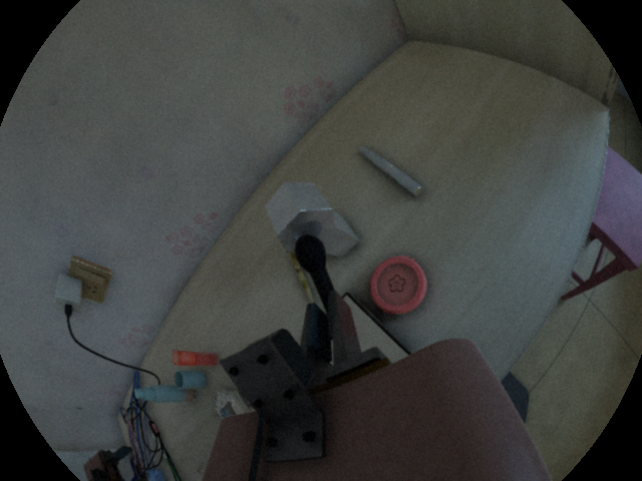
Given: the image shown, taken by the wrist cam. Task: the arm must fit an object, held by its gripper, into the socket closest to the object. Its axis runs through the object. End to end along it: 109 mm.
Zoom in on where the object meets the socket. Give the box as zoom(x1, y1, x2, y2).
zoom(240, 190, 350, 300)
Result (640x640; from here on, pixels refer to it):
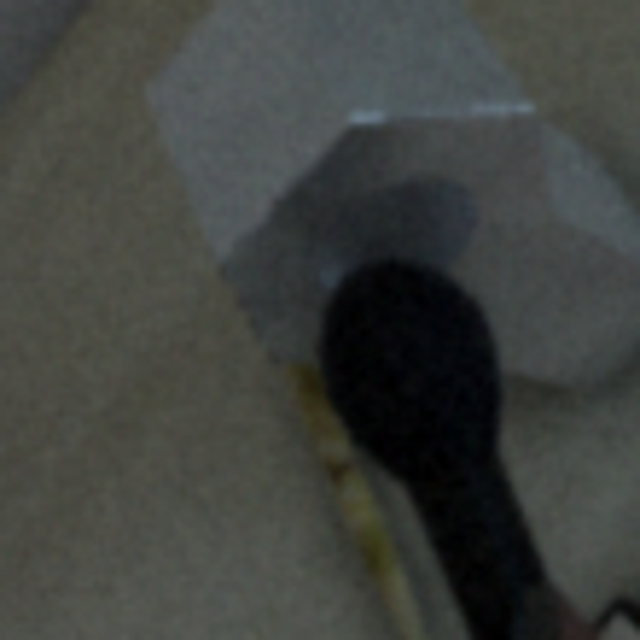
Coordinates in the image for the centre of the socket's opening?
(400, 244)
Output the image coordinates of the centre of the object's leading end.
(372, 274)
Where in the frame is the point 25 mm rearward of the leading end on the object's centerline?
(424, 404)
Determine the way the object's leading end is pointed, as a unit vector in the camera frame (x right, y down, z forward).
[-0.35, -0.78, 0.52]
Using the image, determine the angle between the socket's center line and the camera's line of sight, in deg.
53
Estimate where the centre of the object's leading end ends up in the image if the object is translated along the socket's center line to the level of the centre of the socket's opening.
(365, 262)
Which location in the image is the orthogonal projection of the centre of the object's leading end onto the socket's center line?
(406, 256)
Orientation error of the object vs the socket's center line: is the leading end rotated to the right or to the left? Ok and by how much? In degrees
5° right
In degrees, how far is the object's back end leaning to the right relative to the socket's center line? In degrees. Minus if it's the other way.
-5
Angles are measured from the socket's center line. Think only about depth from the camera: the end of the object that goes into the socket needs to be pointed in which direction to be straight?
Away from the camera
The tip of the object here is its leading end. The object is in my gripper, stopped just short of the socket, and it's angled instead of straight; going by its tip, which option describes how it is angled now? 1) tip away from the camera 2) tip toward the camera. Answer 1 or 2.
2
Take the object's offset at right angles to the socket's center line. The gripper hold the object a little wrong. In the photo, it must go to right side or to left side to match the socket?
Right side
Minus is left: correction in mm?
6.2 mm
